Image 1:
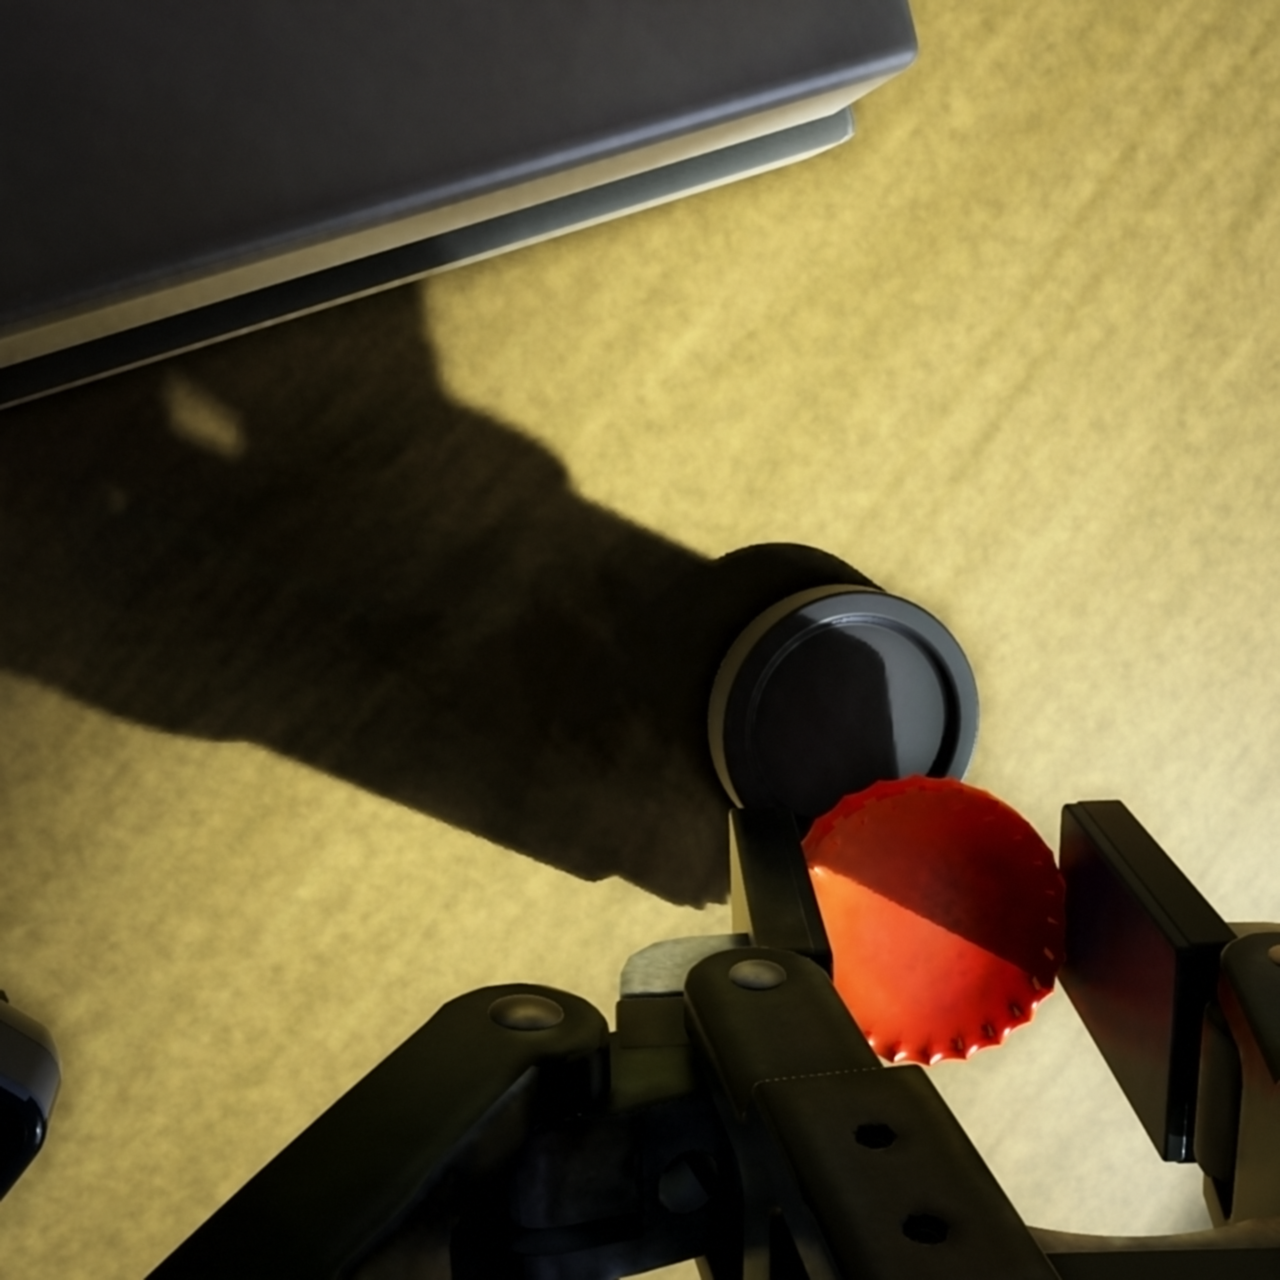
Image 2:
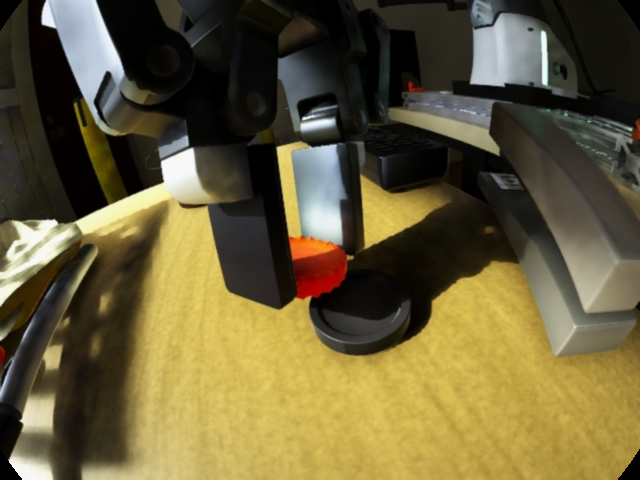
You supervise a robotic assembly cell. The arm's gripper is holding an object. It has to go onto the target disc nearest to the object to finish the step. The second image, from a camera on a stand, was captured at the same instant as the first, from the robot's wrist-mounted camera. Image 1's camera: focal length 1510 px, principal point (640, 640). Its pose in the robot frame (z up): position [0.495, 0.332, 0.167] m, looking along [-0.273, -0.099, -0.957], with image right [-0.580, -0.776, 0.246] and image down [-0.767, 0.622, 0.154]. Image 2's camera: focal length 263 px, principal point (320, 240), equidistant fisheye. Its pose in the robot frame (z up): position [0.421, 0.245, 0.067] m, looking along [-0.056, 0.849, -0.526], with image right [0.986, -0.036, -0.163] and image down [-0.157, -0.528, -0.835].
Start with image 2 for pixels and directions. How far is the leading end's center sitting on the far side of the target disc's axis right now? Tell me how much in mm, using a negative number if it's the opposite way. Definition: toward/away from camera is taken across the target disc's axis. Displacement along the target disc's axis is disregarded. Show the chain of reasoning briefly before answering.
Image 2: leading end at (295, 272), target disc at (359, 301)
Image 1: leading end at (916, 910), target disc at (855, 727)
Let g be the gap along the axis, d the offset away from image 2's camera, and s the offset to the right in image 2
s ≈ -17.8 mm
In image 2 it looks 10.7 mm out along the axis: 0.69 g + 0.71 d + 0.11 s = 10.7
In image 1 it looks 14.9 mm across the axis (down is positive): 0.94 d - 0.33 s = 14.9
Solving: g = 8.5 mm, d = 9.6 mm
So: 9.6
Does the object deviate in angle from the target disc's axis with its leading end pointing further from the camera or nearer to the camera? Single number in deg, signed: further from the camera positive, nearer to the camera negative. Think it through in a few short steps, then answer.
If it were straight, the object would be seen about 53° from end-on
It's seen about 61° from end-on
Its back end leans 61 - 53 = 8° further from the camera, so its leading end points nearer to the camera
So: -8
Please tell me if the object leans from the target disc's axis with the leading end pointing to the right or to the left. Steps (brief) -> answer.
Leading end at (295, 272)
10 mm back along its center line: (294, 243)
If it were straight, that would be at (288, 246)
The difference has a component of 5.8 px to the right
At about 3.33 px/mm, that's 5.8 / 3.33 = 1.7 mm
Its back end leans asin(1.7 / 10) = 10° that way, so its leading end points to the left
So: left
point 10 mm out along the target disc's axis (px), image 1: (890, 746)
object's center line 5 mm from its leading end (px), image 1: (925, 924)
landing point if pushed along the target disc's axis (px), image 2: (301, 291)
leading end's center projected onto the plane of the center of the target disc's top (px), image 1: (886, 887)
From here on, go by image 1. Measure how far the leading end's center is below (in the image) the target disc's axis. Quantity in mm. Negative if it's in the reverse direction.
19.7
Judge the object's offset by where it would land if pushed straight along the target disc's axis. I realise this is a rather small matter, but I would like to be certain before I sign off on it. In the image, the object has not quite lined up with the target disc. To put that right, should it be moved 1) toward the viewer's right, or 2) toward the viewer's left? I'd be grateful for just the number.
2
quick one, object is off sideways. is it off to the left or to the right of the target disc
to the right
